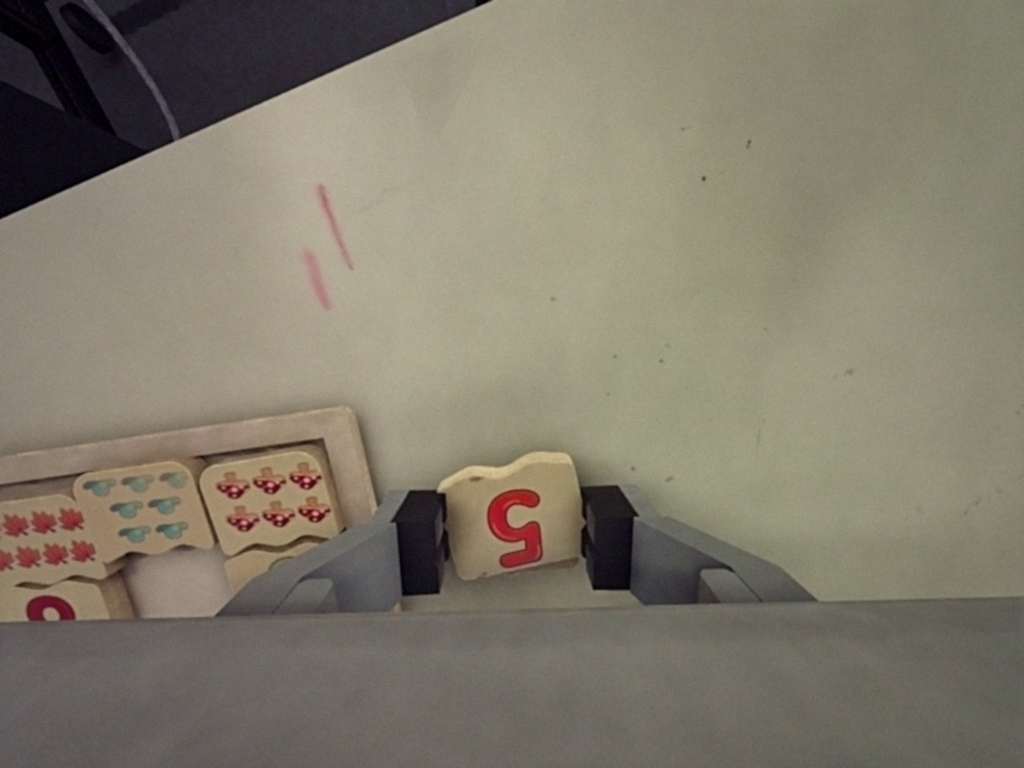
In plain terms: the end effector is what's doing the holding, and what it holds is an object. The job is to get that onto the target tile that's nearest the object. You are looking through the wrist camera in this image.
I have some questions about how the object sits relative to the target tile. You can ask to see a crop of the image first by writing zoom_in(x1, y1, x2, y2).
zoom_in(400, 340, 670, 610)
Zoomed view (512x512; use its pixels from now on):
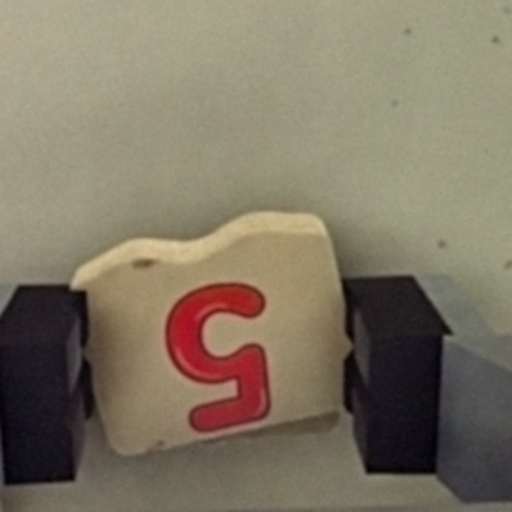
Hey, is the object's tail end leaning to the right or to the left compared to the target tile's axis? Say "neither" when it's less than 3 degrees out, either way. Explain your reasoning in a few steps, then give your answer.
Leading end at [215, 317]
10 mm back along its center line: [216, 360]
If it were straight, that would be at [215, 359]
The difference has a component of 0.7 px to the right
At about 7.91 px/mm, that's 0.7 / 7.91 = 0.1 mm
Its tail end leans asin(0.1 / 10) = 1° that way, so its leading end points to the left
=> neither
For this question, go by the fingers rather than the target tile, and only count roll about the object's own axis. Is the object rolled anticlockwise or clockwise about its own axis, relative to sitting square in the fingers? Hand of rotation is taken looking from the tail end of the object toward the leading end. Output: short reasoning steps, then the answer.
Across its leading end, its midline runs from [94, 344] to [337, 289]
Square in the fingers, that would run from [90, 319] to [339, 314]
So it's rolled about 12° anticlockwise
=> anticlockwise
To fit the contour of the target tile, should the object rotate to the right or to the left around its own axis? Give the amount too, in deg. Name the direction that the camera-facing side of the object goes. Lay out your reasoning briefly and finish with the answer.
Across its leading end, its midline runs from [94, 344] to [337, 289]
Matched to the target tile, that would run from [90, 329] to [339, 305]
So it's rolled about 8° to the left
=> right, 8 degrees
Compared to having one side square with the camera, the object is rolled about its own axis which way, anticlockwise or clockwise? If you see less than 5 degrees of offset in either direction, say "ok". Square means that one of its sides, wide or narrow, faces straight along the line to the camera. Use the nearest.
anticlockwise
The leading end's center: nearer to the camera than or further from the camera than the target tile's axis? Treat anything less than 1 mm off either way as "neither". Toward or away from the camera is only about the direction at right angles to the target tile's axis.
nearer
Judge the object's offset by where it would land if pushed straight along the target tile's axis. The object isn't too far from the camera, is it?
No, it isn't.
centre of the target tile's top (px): [217, 360]
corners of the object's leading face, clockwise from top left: [67, 254], [317, 197], [356, 377], [119, 429]
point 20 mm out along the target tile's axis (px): [218, 461]
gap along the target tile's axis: 3.3 mm
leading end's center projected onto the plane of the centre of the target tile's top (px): [215, 305]
